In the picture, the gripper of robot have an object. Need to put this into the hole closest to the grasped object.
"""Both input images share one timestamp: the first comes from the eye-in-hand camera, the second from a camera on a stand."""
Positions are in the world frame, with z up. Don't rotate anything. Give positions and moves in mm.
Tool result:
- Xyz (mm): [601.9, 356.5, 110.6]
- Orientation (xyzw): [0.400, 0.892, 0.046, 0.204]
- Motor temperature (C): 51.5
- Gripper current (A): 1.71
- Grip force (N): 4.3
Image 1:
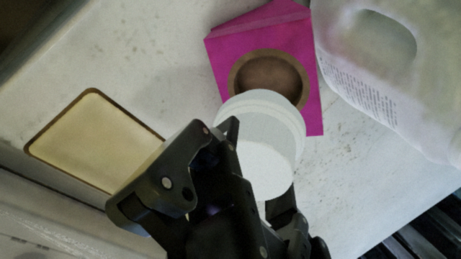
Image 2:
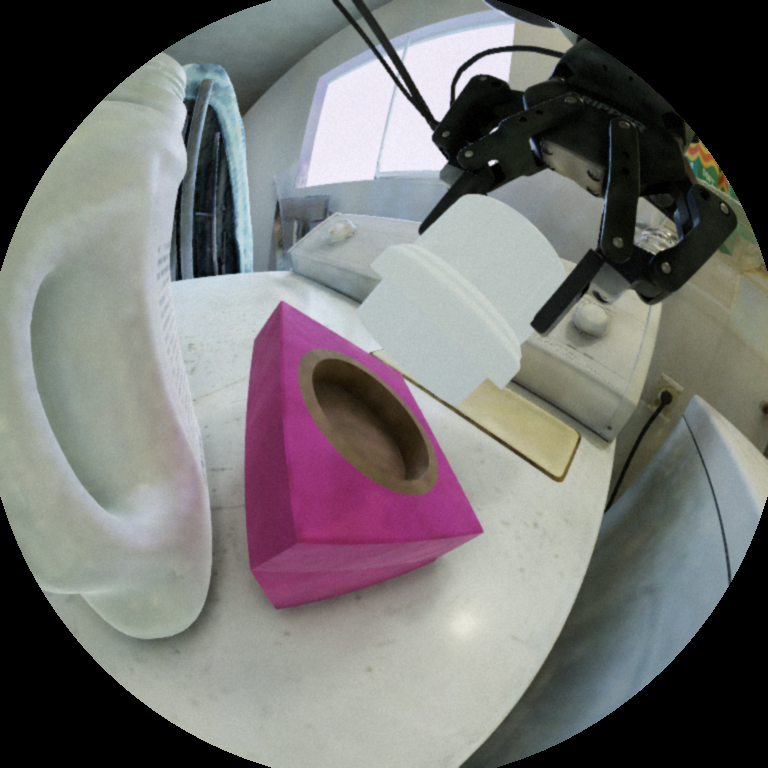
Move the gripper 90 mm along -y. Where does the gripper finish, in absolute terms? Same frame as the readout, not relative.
[601.9, 266.5, 110.6]
